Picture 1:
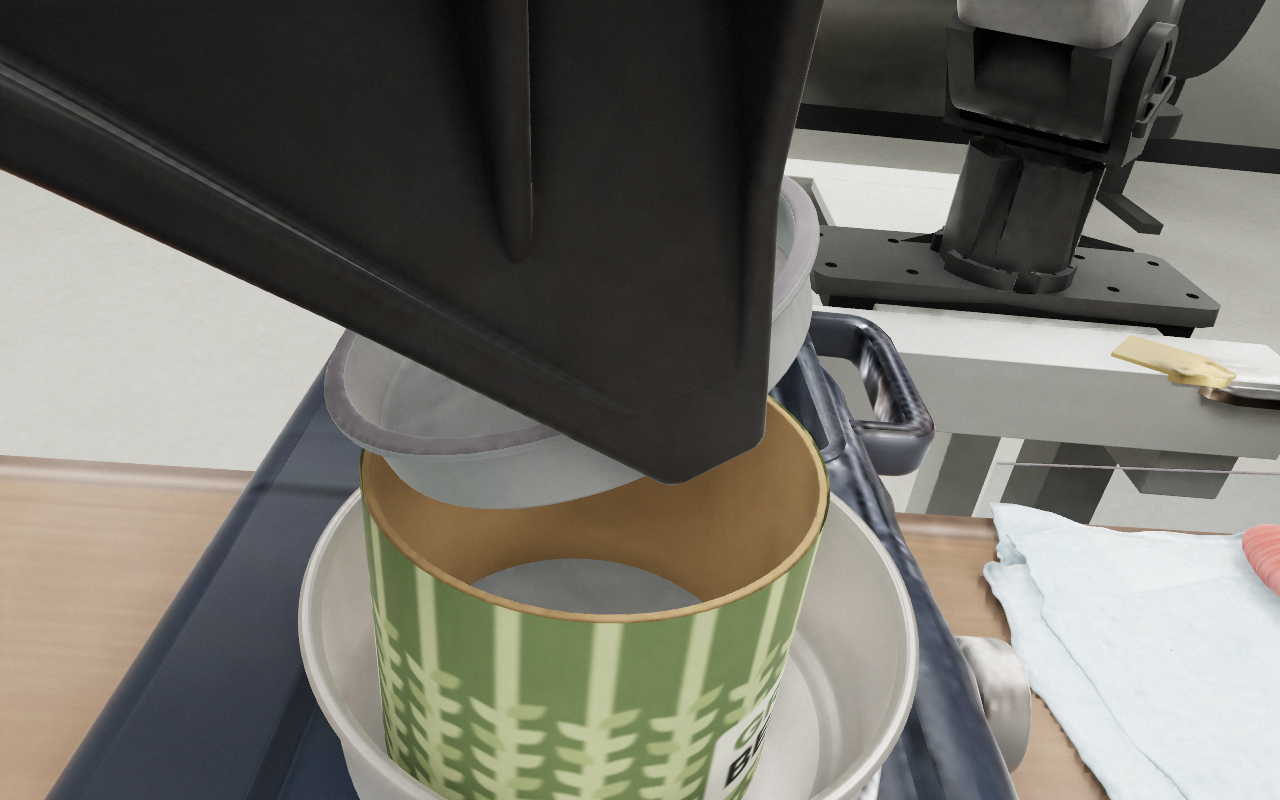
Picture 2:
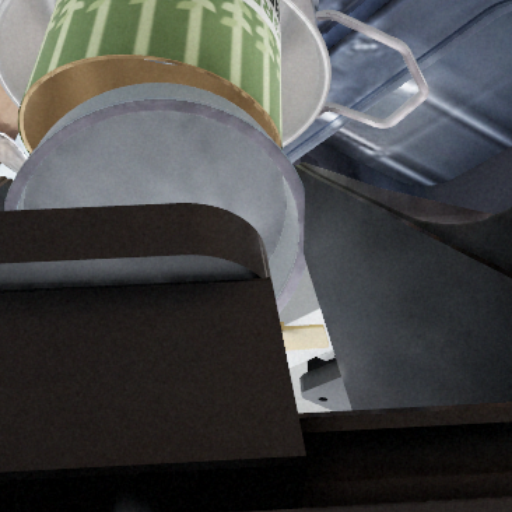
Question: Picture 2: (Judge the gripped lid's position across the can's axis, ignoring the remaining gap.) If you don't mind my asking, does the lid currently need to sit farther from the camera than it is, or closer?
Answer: farther
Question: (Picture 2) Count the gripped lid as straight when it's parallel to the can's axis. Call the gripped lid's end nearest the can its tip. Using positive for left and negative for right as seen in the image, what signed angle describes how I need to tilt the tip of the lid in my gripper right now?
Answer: -7°
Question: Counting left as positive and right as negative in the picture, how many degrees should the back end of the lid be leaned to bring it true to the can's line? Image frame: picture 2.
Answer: 7°
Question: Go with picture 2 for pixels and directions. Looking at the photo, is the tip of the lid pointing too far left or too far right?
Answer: It's pointing too far left.
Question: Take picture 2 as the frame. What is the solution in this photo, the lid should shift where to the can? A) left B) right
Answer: A
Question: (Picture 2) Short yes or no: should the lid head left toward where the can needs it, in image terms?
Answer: Yes
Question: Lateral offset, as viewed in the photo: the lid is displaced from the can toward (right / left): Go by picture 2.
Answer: Right
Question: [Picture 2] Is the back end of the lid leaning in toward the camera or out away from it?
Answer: toward
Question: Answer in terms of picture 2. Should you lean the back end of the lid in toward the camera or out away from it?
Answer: away
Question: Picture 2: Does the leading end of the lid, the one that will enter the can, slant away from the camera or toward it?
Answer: away
